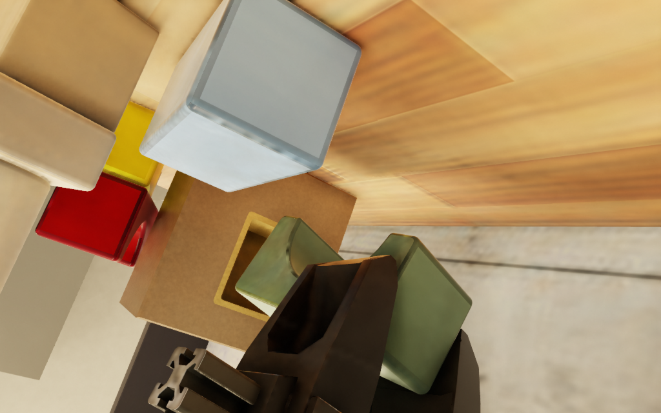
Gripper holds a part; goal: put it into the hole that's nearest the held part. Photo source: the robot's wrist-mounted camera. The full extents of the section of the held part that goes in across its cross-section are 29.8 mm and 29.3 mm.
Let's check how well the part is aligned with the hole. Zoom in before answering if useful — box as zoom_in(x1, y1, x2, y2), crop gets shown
zoom_in(110, 33, 490, 413)
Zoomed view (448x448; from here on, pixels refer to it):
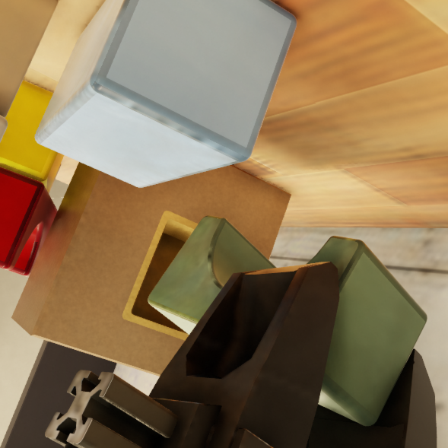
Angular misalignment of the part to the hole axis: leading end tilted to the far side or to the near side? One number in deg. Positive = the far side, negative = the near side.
-12
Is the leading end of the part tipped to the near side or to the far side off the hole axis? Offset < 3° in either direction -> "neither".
near side
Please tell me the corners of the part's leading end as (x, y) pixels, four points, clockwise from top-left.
(203, 213), (265, 272), (214, 354), (143, 300)
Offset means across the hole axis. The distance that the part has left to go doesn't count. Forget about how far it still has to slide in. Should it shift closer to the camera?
No
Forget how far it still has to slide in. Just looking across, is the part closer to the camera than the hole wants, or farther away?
closer
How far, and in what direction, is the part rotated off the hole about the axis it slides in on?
14 degrees clockwise
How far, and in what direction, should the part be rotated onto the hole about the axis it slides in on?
14 degrees counterclockwise
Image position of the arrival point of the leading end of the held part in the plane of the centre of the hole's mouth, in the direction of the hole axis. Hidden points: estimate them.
(174, 280)
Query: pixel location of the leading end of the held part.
(209, 285)
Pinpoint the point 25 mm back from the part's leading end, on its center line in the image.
(264, 302)
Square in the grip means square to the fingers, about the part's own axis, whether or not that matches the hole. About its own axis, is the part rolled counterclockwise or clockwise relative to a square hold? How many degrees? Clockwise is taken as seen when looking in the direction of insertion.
0°
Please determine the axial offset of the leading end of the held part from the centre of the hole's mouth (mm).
29 mm
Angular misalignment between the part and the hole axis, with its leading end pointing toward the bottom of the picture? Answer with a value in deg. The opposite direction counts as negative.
-5
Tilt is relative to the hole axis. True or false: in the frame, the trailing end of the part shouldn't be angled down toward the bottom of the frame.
True
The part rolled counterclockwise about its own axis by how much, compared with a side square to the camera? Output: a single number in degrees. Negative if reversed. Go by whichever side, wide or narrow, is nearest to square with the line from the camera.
-19
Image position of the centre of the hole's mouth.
(194, 282)
